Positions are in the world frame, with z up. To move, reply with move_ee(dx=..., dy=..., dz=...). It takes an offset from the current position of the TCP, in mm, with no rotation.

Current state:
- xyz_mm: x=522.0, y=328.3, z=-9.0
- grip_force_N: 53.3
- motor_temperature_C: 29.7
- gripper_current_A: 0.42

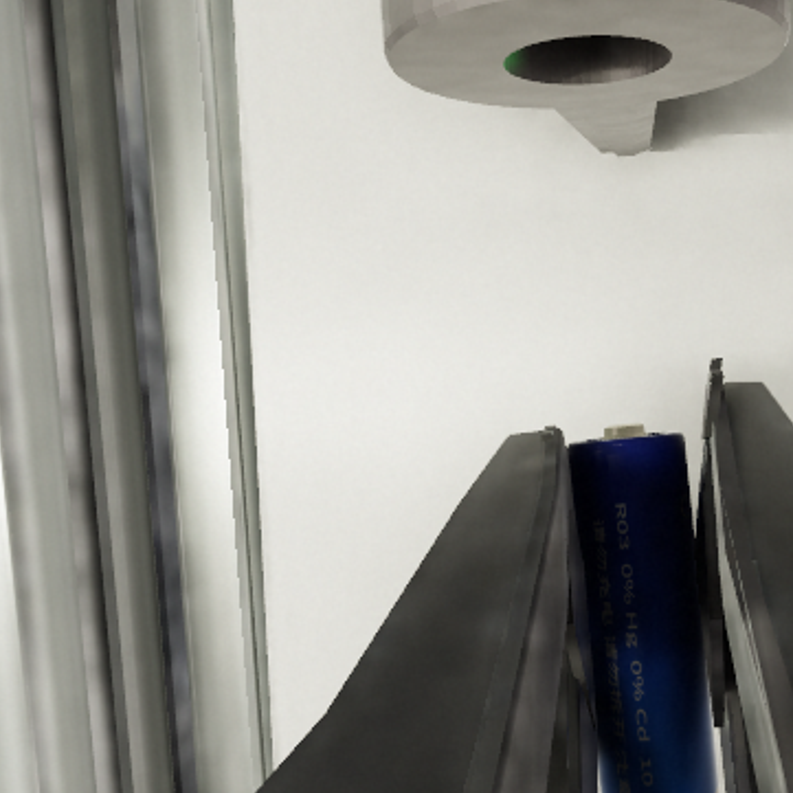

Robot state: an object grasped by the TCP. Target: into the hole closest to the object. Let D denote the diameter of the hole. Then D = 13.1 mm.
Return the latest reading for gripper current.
0.42 A
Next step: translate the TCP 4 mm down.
move_ee(dx=0.0, dy=0.0, dz=-4.0)
